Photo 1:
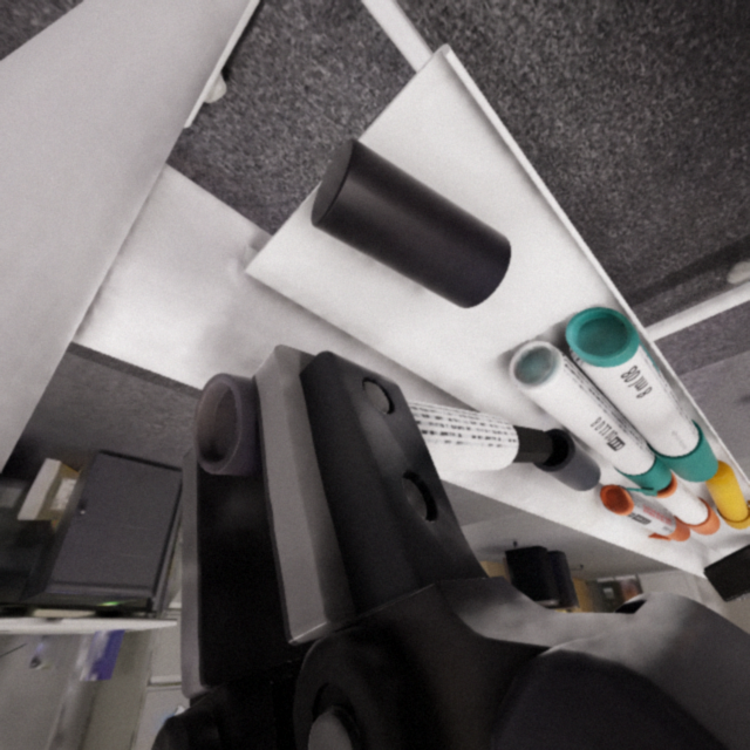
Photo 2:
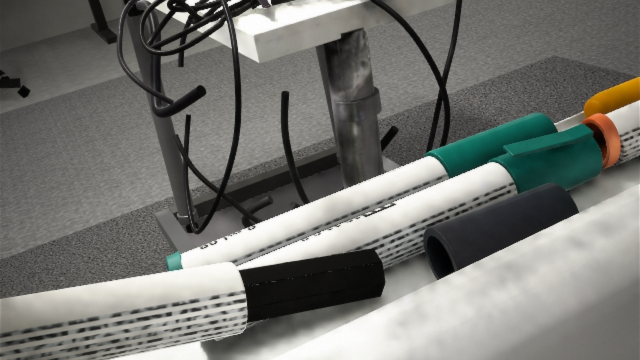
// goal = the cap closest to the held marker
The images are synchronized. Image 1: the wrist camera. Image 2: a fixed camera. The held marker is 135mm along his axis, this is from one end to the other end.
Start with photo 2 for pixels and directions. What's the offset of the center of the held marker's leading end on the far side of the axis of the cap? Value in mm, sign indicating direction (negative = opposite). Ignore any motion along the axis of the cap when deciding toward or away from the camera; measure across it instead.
-3
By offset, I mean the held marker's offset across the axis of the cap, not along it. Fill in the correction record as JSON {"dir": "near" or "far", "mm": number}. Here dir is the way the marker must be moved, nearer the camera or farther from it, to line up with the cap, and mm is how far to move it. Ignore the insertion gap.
{"dir": "far", "mm": 3}
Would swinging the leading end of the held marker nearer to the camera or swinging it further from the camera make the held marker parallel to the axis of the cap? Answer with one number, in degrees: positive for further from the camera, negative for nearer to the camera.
-12
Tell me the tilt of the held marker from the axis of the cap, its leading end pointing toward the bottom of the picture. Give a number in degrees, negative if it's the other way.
10
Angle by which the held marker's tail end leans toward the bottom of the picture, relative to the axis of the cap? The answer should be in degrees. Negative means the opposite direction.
-10
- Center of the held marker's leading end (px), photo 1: (536, 446)
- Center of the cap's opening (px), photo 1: (551, 449)
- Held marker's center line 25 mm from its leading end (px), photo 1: (509, 443)
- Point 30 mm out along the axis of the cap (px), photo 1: (522, 427)
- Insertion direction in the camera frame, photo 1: [0.65, 0.42, 0.63]
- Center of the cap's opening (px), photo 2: (441, 261)
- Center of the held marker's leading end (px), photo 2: (372, 272)
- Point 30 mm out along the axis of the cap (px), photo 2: (344, 301)
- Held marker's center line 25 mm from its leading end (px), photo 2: (286, 288)
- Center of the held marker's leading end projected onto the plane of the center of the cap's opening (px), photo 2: (439, 245)
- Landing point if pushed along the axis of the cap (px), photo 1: (554, 460)
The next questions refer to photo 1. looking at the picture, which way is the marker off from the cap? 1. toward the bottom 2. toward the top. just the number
1
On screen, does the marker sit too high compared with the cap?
No
